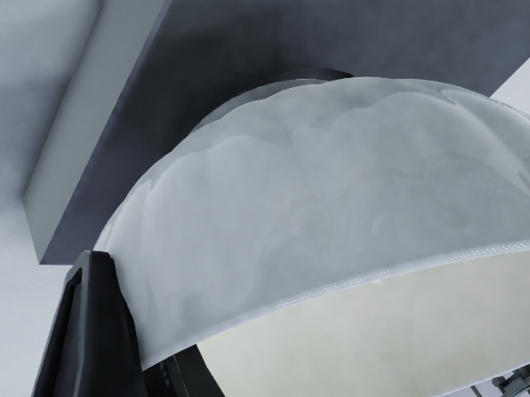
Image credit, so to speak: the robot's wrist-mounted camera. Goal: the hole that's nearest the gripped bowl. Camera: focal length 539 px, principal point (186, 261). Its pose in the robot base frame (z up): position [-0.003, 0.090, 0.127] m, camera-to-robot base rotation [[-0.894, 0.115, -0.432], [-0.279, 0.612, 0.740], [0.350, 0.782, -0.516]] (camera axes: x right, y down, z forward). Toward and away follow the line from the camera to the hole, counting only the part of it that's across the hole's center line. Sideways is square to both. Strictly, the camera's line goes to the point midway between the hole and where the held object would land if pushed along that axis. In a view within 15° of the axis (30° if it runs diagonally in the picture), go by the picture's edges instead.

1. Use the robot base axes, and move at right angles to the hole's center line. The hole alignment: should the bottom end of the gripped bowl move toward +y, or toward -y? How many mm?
13 mm +y
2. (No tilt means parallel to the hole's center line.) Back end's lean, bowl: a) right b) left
b
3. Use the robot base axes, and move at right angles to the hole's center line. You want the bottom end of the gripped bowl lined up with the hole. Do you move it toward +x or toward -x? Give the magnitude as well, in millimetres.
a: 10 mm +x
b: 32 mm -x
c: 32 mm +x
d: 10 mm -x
d
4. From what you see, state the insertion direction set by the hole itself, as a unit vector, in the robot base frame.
[0.00, 0.00, -1.00]
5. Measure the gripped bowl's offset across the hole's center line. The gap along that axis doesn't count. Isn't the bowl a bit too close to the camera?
Yes
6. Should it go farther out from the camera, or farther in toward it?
Farther out from the camera, 16 mm.
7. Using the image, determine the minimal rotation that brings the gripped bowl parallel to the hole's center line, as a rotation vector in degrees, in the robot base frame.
[7, -7, 0]
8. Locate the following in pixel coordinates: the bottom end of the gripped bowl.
(270, 154)
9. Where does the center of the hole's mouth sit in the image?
(270, 168)
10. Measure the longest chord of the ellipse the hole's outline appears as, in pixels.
238
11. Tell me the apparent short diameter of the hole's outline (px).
137
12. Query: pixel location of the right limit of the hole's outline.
(374, 101)
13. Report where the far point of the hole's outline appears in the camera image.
(300, 216)
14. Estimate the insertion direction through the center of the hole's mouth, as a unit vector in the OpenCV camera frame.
[-0.35, -0.78, 0.52]
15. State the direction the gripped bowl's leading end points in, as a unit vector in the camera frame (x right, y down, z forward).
[-0.20, -0.86, 0.47]
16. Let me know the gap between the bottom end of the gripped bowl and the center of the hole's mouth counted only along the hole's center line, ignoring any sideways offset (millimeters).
8
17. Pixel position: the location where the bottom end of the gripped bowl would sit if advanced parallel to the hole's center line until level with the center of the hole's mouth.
(259, 136)
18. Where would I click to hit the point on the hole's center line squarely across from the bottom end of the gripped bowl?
(280, 185)
